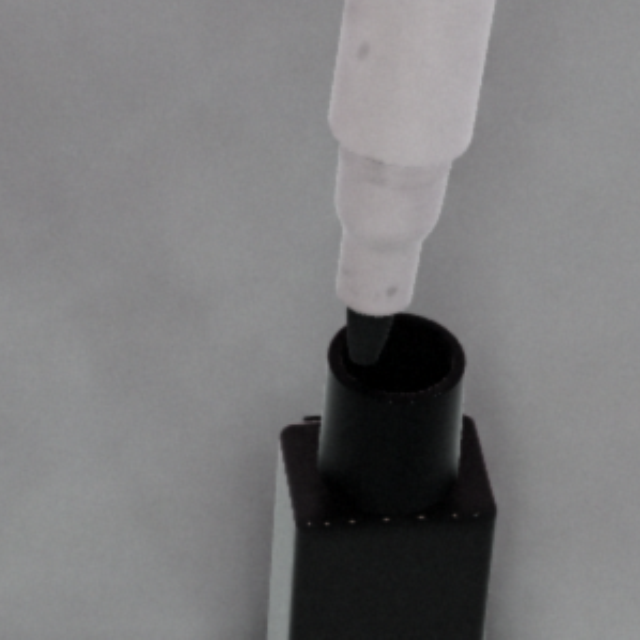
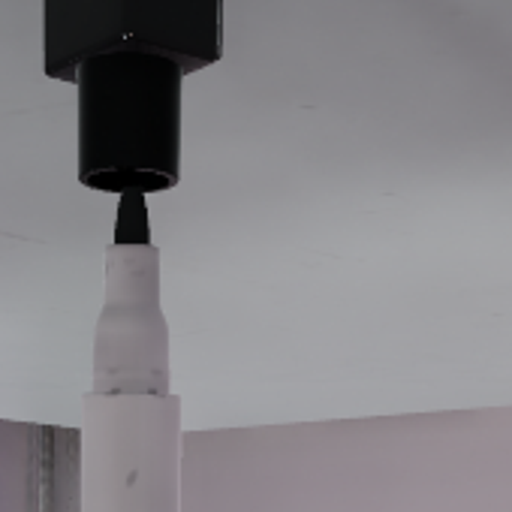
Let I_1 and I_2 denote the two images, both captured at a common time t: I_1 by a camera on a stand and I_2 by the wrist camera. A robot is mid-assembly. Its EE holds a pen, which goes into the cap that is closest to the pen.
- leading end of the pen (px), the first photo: [362, 359]
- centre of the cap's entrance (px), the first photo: [396, 355]
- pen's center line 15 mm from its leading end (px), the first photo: [393, 169]
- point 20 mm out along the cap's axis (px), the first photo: [416, 113]
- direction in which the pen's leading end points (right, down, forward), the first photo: [-0.14, 0.87, 0.48]
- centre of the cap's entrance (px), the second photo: [128, 181]
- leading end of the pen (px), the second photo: [132, 185]
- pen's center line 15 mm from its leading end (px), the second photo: [131, 358]
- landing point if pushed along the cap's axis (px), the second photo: [132, 172]
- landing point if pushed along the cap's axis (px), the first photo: [361, 372]
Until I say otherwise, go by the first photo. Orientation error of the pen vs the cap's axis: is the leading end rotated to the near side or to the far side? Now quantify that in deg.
4° to the near side
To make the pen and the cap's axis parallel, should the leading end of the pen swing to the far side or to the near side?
far side
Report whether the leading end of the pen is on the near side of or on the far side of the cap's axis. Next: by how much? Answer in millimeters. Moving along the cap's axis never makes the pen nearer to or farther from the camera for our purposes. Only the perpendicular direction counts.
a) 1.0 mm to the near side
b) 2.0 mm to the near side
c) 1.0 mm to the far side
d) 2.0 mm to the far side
b
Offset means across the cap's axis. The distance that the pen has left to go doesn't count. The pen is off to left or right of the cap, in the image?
Left
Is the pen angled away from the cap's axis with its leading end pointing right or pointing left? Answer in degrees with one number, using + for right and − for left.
-4
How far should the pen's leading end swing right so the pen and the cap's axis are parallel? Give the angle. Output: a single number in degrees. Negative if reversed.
+4
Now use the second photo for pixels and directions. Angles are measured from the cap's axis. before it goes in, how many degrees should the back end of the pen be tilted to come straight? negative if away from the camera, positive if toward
+6°
